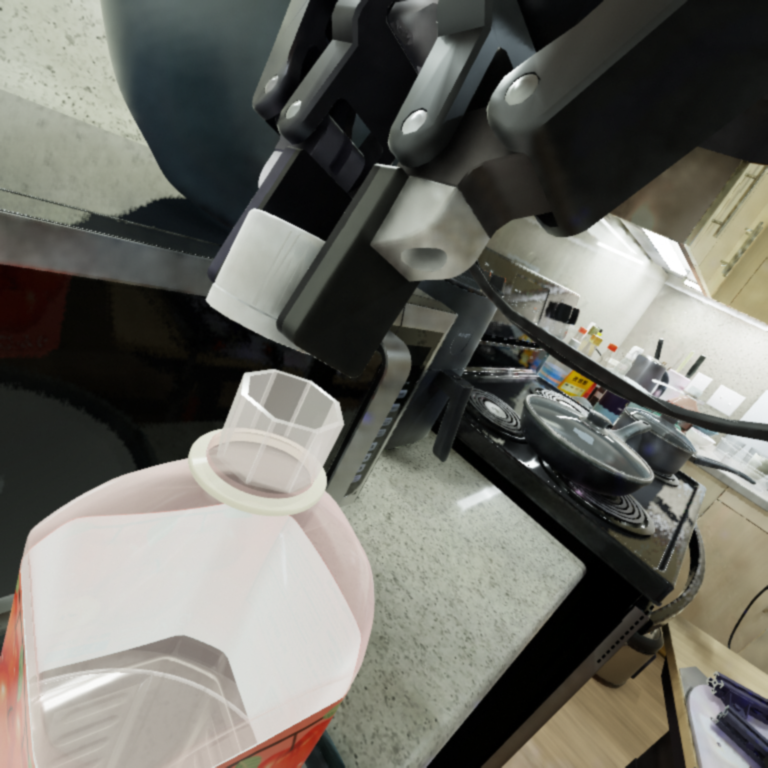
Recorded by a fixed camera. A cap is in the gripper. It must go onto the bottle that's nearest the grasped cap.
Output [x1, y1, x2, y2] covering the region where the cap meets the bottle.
[110, 160, 450, 500]
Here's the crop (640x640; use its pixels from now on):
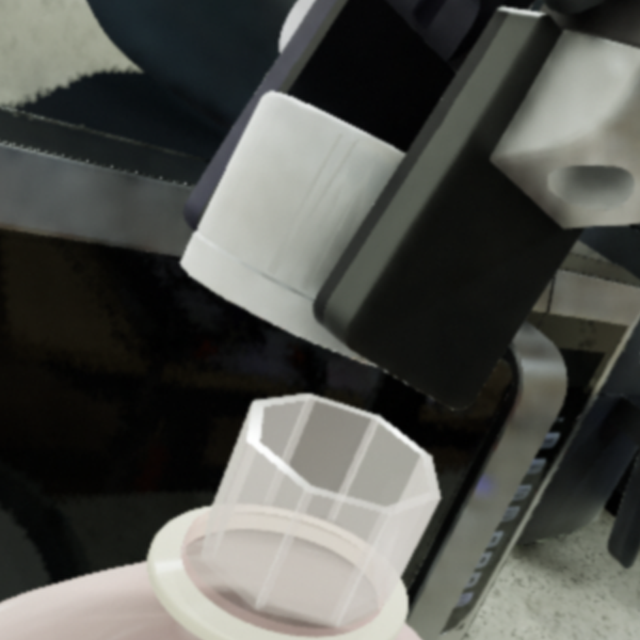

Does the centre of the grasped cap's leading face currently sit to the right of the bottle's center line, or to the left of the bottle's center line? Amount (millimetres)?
10.1 mm left

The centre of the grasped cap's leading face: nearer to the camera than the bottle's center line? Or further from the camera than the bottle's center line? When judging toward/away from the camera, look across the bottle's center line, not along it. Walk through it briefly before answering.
Leading end at (307, 325), bottle at (347, 449)
Gap along the axis ≈ 9.6 mm
Pushed straight on, it lands at (281, 390)
Its miss has a component of 29.8 px further from the camera
Scale that way ≈ 3.59 px/mm
Offset = 29.8 / 3.59 = 8.3 mm
So: further

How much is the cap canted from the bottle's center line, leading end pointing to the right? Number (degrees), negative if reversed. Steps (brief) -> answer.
Leading end at (307, 325)
20 mm back along its center line: (377, 176)
If it were straight, that would be at (368, 174)
The difference has a component of 7.5 px to the right
At about 8.81 px/mm, that's 7.5 / 8.81 = 0.9 mm
Its upper end leans asin(0.9 / 20) = 3° that way, so its leading end points to the left
So: -3

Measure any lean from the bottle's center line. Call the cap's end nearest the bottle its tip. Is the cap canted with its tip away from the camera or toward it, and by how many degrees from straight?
Tip toward the camera, 12°

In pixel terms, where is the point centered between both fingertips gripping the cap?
(311, 313)

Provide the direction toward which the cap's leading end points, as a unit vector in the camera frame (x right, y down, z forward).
[-0.46, 0.88, 0.16]

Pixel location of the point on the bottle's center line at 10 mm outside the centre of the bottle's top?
(378, 379)

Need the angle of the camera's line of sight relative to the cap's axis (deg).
81

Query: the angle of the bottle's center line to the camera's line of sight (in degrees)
63
